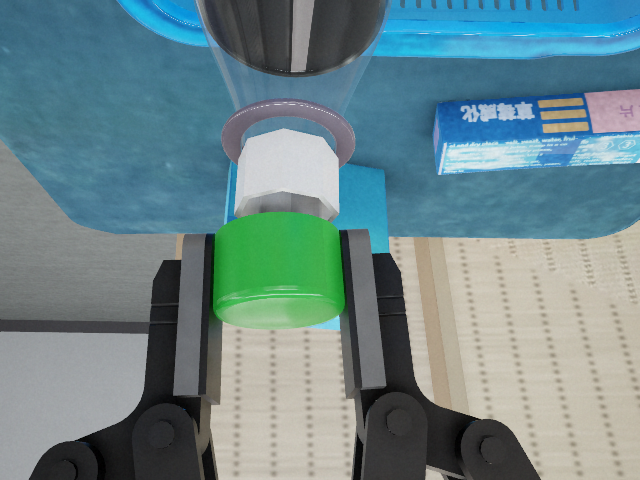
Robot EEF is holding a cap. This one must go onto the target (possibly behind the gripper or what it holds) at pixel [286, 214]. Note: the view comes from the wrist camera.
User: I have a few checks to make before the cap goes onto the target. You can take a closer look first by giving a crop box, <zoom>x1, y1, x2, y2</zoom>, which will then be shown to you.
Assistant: <zoom>160, 150, 380, 370</zoom>
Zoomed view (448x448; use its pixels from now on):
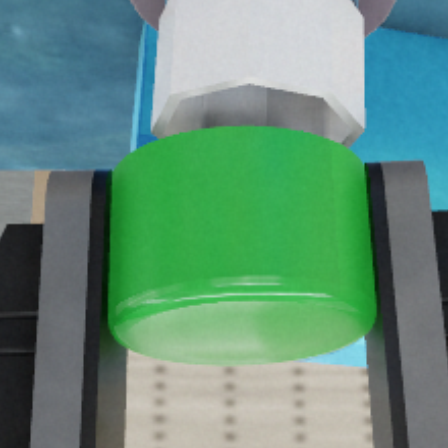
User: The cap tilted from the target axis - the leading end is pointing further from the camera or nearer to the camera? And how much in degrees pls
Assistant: 1 deg nearer
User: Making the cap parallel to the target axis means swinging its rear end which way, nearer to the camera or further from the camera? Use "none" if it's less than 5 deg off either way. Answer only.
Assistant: none
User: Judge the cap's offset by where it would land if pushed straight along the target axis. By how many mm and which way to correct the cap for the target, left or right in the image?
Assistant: 1.9 mm right
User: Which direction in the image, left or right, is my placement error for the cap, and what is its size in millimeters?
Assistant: Left, 1.9 mm
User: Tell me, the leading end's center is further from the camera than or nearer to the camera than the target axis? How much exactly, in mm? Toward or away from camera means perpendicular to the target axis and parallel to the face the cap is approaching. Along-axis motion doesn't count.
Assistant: 5.4 mm further
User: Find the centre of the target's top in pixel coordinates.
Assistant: [257, 131]
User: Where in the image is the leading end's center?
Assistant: [240, 183]
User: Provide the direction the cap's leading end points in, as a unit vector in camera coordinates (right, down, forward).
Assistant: [-0.06, -0.91, 0.40]
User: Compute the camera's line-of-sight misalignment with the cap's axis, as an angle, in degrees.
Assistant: 66
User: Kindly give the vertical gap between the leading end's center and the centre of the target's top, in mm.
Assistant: 4.3
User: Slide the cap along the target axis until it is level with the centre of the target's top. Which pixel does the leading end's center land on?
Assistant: [241, 151]
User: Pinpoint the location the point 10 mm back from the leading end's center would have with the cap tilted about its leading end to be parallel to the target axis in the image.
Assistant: [237, 260]
